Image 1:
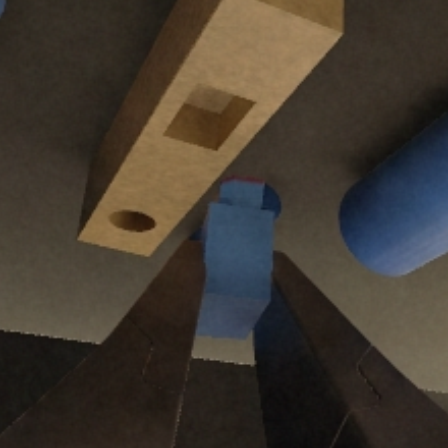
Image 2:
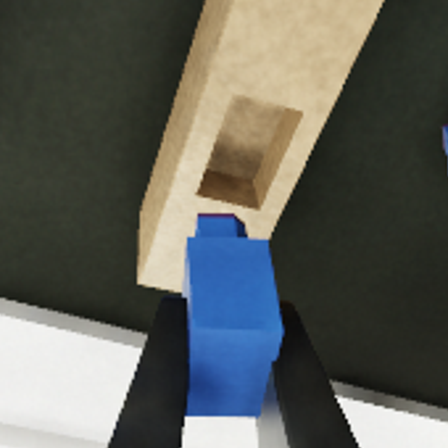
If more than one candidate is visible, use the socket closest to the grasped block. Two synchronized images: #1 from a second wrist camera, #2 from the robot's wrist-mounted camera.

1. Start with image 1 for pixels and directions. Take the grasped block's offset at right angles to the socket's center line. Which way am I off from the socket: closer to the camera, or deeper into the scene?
Closer to the camera.

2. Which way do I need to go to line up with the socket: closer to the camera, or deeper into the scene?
Deeper into the scene.

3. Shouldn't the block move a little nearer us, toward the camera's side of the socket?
No

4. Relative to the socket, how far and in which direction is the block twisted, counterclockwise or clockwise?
It's twisted 13.2° counterclockwise.

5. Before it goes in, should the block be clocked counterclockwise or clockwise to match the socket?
clockwise

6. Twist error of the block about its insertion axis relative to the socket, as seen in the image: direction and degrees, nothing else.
counterclockwise 13.2°

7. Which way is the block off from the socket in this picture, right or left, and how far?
Right, 7.5 mm

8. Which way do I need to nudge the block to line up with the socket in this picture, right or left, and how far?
Left, 7.5 mm

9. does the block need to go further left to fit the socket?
yes

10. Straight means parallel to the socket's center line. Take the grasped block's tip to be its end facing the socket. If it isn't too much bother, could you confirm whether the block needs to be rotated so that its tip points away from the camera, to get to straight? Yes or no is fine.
No

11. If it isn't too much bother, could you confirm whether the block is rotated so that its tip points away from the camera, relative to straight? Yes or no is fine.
Yes
